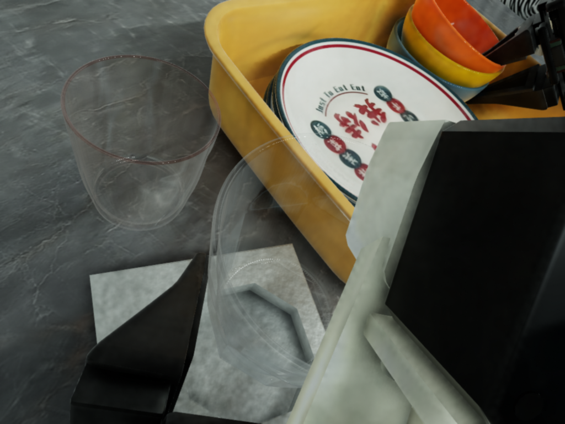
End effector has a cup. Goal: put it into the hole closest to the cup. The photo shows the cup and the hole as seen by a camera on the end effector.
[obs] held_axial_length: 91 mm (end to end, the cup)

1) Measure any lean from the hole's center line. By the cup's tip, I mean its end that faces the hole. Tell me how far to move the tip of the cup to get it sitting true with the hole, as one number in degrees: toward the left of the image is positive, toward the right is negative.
2.3°
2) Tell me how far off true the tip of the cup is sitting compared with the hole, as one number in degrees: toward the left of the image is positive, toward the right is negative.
-2.3°
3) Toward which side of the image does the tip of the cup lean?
Right
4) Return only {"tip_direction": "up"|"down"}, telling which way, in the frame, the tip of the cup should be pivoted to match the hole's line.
{"tip_direction": "down"}
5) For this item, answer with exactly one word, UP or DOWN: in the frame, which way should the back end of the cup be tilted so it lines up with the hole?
UP
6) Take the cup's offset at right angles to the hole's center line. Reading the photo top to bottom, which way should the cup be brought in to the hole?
Toward the bottom
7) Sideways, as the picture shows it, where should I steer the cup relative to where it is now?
Further left
